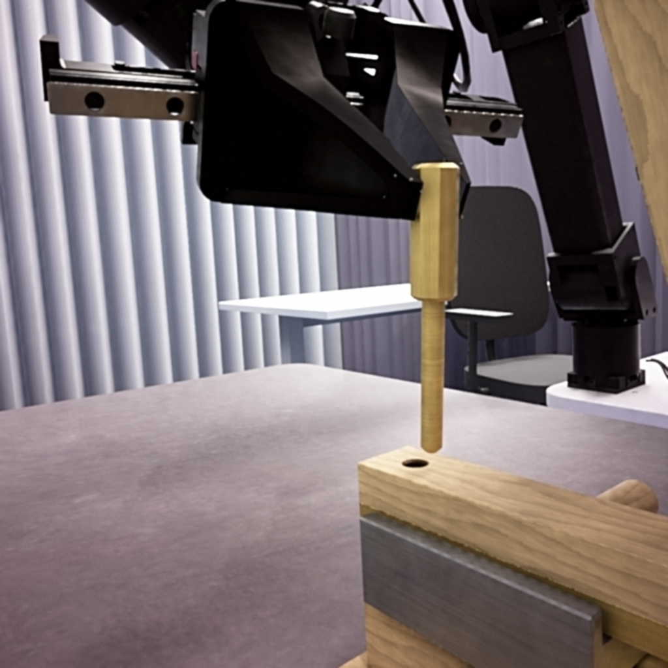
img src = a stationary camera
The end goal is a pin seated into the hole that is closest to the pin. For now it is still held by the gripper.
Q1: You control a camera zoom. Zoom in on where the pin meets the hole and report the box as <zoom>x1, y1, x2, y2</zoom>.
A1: <zoom>330, 330, 530, 530</zoom>
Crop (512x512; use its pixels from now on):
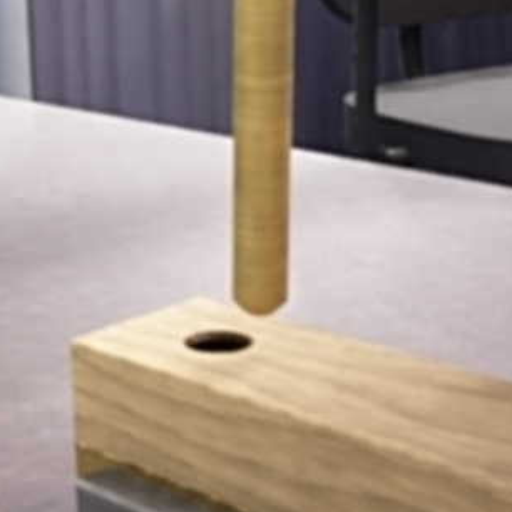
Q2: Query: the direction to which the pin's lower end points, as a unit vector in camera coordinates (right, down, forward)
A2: [0.02, 0.98, 0.19]
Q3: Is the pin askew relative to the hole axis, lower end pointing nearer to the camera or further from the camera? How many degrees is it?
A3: Further, 3°
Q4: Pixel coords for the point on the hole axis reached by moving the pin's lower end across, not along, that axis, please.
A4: (216, 290)
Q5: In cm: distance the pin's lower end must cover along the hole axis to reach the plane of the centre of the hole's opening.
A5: 0.59 cm
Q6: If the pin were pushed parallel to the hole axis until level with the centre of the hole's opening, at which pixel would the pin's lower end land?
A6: (261, 363)
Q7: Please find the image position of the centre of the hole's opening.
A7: (218, 341)
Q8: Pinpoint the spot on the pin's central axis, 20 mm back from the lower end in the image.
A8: (262, 129)
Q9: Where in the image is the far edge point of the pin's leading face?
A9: (259, 300)
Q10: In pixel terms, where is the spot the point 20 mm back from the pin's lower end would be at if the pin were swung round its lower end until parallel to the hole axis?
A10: (253, 127)
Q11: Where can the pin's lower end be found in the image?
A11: (259, 310)
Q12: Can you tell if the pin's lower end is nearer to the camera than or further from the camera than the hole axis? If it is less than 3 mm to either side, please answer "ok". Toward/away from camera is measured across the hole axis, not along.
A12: Nearer
